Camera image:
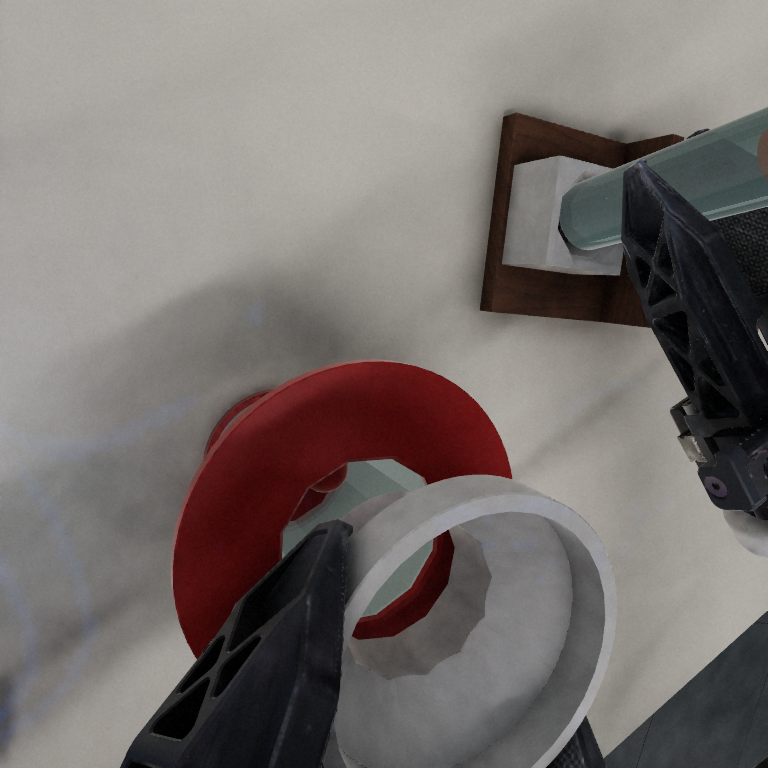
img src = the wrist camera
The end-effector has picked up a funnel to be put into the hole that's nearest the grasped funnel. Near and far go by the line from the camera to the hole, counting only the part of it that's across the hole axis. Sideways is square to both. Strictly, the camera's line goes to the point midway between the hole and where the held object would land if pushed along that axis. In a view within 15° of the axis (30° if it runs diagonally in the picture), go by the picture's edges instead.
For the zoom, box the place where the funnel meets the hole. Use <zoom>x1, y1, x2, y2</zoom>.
<zoom>200, 270, 590, 660</zoom>
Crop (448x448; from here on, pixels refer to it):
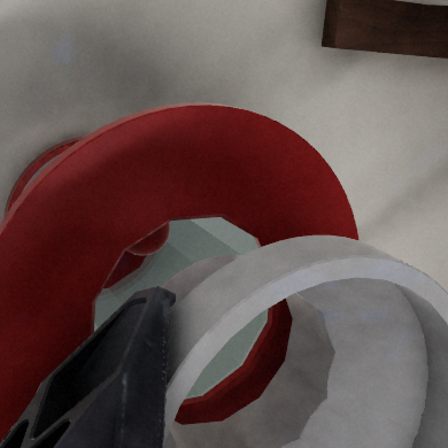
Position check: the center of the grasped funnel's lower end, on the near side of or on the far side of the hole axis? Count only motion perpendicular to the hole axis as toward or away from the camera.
far side
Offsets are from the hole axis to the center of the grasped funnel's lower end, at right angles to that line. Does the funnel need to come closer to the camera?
Yes.
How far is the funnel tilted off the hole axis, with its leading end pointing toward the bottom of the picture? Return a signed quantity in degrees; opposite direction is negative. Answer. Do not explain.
-1
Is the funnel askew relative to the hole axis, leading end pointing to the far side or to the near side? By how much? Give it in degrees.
1° to the far side
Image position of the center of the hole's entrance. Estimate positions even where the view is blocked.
[191, 316]
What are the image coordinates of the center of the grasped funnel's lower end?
[216, 342]
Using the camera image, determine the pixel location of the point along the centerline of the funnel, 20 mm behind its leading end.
[265, 392]
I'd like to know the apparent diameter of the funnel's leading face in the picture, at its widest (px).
193
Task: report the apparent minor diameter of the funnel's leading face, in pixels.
153
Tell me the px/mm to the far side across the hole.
3.9
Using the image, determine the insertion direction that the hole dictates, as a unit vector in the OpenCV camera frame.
[-0.45, -0.18, 0.87]
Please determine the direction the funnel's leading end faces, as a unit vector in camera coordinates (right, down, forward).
[-0.43, -0.17, 0.89]
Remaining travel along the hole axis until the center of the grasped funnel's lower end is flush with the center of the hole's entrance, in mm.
7.5 mm
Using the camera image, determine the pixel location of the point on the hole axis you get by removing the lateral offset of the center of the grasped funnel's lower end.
[207, 331]
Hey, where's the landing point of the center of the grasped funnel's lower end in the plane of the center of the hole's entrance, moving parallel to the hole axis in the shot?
[200, 327]
